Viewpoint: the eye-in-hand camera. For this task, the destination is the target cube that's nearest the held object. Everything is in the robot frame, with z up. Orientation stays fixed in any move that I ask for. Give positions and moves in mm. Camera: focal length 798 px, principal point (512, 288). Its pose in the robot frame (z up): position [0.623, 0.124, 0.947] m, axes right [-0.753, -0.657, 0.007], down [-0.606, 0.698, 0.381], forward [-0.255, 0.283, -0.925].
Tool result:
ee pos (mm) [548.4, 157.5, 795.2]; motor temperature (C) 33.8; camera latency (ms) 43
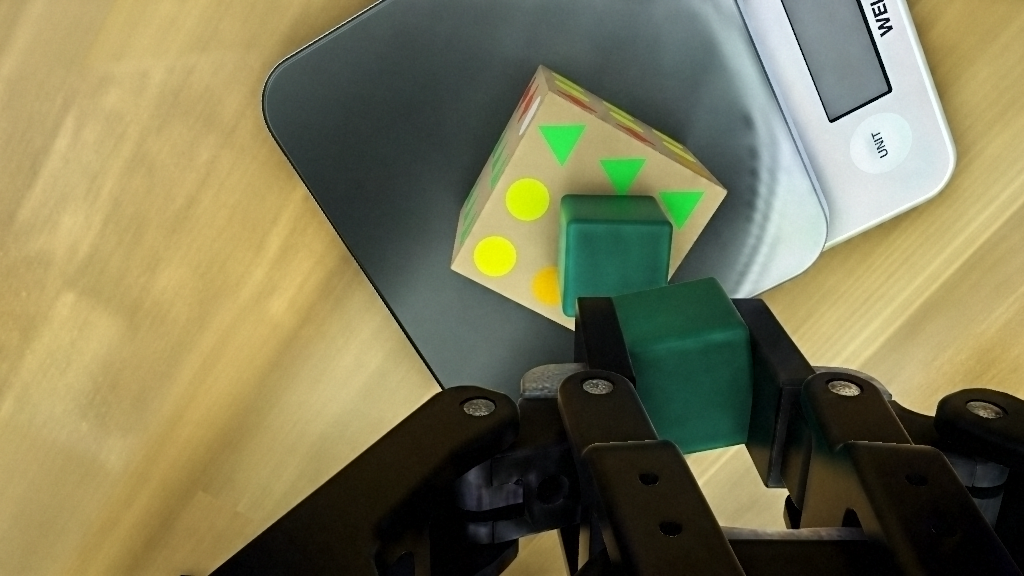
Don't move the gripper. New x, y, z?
[548.4, 157.5, 795.2]

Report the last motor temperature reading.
33.8 C

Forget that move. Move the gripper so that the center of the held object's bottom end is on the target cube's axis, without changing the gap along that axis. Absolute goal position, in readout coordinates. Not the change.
[556.7, 158.5, 795.2]
